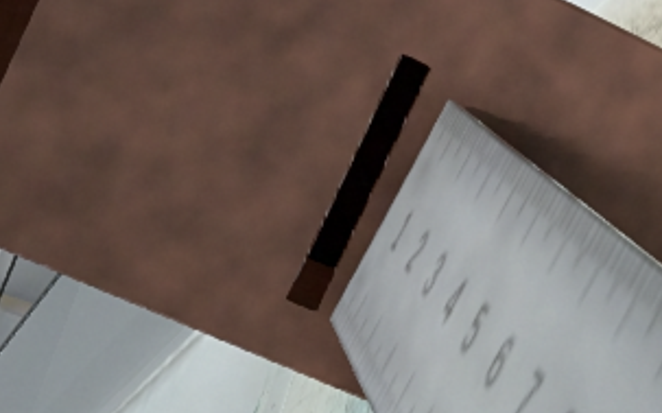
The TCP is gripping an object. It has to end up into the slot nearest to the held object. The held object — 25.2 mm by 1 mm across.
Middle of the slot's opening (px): (358, 183)
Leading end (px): (393, 211)
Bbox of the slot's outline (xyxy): [285, 52, 431, 312]
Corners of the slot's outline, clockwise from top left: (400, 52), (431, 67), (316, 312), (285, 299)
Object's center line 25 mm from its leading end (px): (431, 262)
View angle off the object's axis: 13°
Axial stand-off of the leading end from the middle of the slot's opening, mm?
Unclear when looking along the axis: probably 0 to 8 mm. A look from the side would help.
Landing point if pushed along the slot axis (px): (393, 209)
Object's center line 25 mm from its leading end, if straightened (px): (383, 245)
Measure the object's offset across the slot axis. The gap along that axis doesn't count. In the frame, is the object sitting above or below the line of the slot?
Below
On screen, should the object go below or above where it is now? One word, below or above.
above
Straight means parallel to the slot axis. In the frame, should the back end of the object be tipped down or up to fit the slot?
up
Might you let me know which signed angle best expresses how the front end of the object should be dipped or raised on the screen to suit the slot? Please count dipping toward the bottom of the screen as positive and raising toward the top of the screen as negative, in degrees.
+4°
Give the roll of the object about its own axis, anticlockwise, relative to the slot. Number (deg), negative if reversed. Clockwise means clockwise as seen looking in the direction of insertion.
-3
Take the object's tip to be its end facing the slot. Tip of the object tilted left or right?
Left
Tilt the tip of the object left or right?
Right
